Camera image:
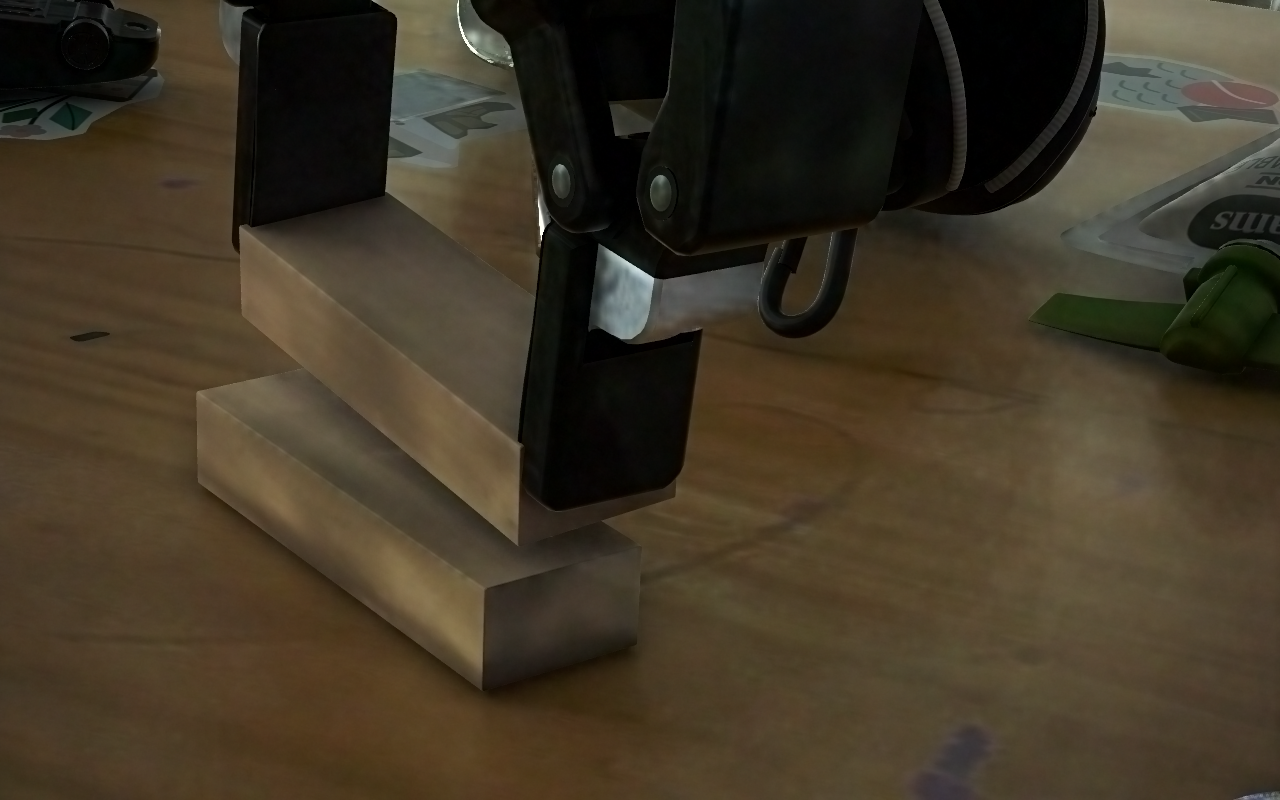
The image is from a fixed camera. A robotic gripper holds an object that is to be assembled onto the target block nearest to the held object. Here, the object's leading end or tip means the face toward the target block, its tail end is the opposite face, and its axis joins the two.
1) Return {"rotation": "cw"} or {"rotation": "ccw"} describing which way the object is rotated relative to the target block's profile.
{"rotation": "cw"}
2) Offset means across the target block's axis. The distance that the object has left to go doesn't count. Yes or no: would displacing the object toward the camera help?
Yes
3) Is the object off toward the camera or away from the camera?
away from the camera
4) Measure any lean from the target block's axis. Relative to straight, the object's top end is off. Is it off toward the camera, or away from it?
toward
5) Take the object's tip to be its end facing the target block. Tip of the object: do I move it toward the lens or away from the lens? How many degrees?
Toward the lens, 6°
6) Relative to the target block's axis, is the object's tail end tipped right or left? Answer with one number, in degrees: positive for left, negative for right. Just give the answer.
1
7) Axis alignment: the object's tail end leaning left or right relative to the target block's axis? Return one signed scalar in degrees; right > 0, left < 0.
-1
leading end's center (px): [447, 402]
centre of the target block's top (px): [407, 463]
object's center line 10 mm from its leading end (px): [447, 337]
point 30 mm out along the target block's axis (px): [410, 256]
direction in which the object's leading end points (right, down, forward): [-0.04, 0.88, 0.47]
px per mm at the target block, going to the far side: 3.0
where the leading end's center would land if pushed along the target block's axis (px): [446, 444]
